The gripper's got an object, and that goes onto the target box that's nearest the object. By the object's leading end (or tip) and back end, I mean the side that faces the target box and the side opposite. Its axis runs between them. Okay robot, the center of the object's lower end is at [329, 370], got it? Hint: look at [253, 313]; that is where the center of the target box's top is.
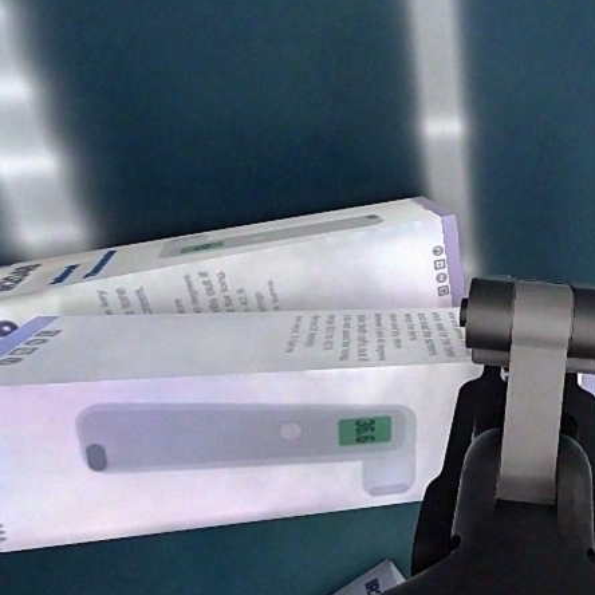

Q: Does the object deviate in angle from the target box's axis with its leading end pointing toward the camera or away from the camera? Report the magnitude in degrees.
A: 2 degrees away
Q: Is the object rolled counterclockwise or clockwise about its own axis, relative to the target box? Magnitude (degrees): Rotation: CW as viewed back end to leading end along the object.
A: 10 degrees clockwise
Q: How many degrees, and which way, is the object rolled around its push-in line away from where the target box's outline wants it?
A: 10° clockwise.
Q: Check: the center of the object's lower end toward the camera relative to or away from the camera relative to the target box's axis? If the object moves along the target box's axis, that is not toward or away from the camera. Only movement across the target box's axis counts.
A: away
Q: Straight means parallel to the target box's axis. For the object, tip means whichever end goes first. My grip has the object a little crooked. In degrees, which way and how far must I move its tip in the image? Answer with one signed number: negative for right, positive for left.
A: 10°
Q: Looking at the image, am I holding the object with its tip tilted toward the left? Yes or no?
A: No
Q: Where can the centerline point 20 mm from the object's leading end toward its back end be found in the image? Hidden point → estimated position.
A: [326, 397]
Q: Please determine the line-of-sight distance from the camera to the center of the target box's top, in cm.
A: 22.4 cm
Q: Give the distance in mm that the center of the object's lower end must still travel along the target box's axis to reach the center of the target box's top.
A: 26.9 mm
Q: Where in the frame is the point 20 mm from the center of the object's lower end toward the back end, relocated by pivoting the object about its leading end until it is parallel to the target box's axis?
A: [338, 397]
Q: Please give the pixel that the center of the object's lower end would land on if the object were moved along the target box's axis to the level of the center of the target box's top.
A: [320, 341]
